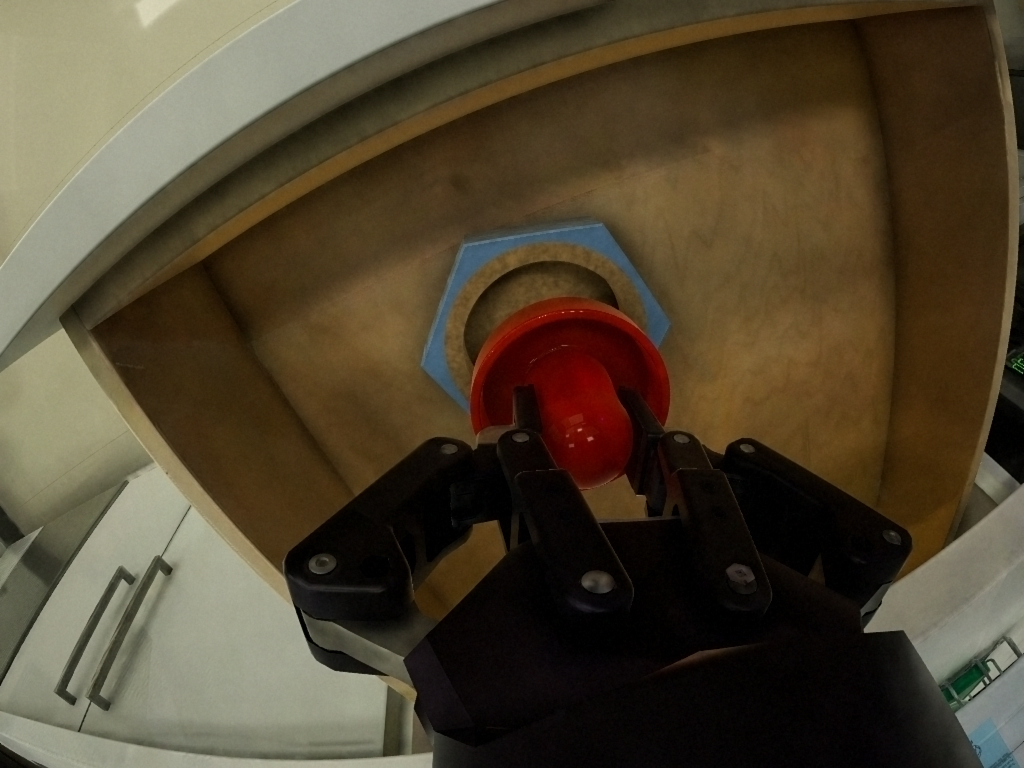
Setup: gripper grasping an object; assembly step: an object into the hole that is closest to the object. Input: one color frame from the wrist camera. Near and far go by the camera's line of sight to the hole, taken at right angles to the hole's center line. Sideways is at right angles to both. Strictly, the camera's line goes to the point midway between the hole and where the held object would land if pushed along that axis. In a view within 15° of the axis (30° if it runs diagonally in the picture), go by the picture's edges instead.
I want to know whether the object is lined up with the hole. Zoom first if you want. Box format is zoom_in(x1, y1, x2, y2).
zoom_in(390, 230, 720, 560)
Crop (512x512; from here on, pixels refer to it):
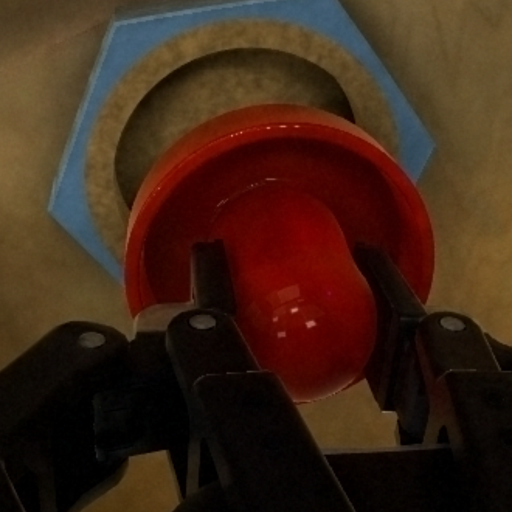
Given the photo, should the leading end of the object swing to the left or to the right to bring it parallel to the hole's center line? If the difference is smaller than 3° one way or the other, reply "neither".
neither
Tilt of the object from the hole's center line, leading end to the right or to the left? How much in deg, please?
1° right
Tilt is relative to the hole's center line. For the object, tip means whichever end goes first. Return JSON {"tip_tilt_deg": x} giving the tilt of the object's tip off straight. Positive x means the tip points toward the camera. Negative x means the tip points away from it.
{"tip_tilt_deg": -5}
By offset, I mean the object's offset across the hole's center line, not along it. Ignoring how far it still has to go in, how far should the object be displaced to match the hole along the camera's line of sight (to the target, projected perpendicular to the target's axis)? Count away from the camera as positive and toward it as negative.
-8 mm
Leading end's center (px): (272, 244)
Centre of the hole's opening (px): (246, 177)
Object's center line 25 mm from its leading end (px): (287, 289)
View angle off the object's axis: 25°
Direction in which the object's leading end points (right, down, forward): [-0.03, -0.39, 0.92]
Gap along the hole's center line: 27 mm
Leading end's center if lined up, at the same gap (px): (263, 220)
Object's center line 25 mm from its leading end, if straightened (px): (292, 296)
